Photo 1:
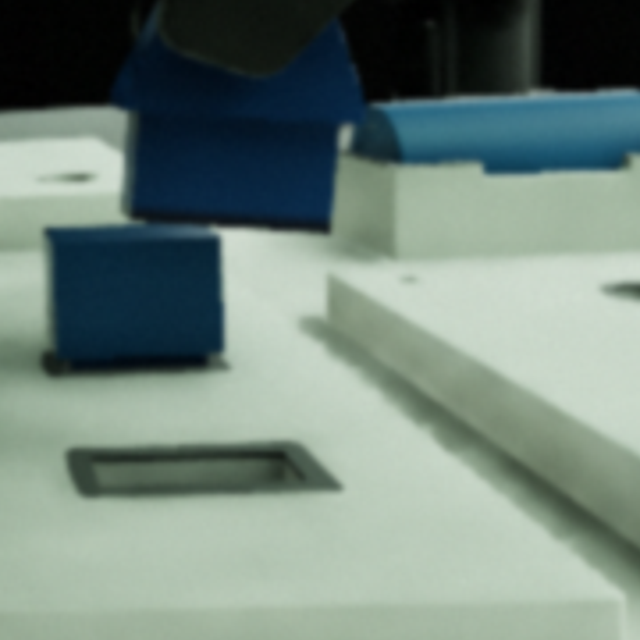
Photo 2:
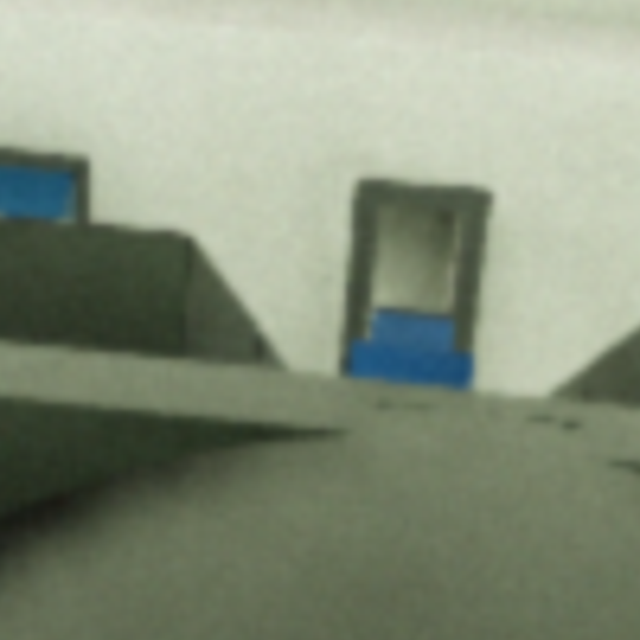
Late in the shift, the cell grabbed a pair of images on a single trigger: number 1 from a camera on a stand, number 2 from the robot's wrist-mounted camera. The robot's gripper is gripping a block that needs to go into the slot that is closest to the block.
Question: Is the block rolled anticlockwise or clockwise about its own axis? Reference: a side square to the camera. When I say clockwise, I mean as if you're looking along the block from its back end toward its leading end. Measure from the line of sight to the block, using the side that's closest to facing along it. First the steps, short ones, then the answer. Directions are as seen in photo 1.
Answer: Across its leading end, its midline runs from (125, 216) to (318, 229)
Square to the camera, that would run from (124, 213) to (323, 232)
So it's rolled about 14° anticlockwise
Final answer: anticlockwise

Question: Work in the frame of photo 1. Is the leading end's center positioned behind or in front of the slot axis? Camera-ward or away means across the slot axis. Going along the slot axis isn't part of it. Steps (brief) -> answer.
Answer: Photo 1: leading end at (221, 222), slot at (194, 468)
Photo 2: leading end at (400, 410), slot at (411, 300)
Let g be the gap along the axis, d the offset away from photo 1's camera, and s the offset to the right in photo 1
s ≈ 3.2 mm
In photo 1 it looks 22.6 mm out along the axis: 0.93 g + 0.38 d - 0.01 s = 22.6
In photo 2 it looks -0.5 mm across the axis (right is positive): -0.96 d + 0.28 s = -0.5
Solving: g = 23.7 mm, d = 1.5 mm
Final answer: behind

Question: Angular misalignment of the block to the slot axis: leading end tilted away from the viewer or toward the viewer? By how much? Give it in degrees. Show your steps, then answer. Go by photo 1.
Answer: If it were straight, the block would be seen about 80° from end-on
It's seen about 83° from end-on
Its back end leans 83 - 80 = 3° away from the viewer, so its leading end points toward the viewer
Final answer: toward, 3°

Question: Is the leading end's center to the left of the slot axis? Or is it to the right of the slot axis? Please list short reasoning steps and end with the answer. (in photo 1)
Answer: Leading end at (221, 222), slot at (194, 468)
Gap along the axis ≈ 23.9 mm
Pushed straight in, it lands at (227, 464)
Its miss has a component of 34.0 px to the right
Scale that way ≈ 10.8 px/mm
Offset = 34.0 / 10.8 = 3.1 mm
Final answer: right

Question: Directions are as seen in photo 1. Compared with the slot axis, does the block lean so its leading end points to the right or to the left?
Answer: left

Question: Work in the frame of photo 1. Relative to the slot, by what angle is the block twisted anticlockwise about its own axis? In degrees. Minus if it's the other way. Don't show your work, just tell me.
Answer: -1

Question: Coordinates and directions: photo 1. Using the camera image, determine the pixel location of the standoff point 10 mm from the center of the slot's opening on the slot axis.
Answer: (191, 367)

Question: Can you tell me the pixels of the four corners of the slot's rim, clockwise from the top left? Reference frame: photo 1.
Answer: (88, 456), (283, 450), (309, 481), (99, 486)

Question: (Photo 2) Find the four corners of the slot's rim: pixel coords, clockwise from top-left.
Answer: (380, 202), (464, 211), (440, 393), (360, 385)

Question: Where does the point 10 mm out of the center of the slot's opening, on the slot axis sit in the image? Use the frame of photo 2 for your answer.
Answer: (409, 357)

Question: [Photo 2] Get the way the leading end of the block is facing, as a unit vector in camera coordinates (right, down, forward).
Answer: [0.12, -0.50, 0.86]

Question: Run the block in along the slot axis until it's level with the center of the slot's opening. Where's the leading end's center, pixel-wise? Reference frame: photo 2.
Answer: (407, 267)
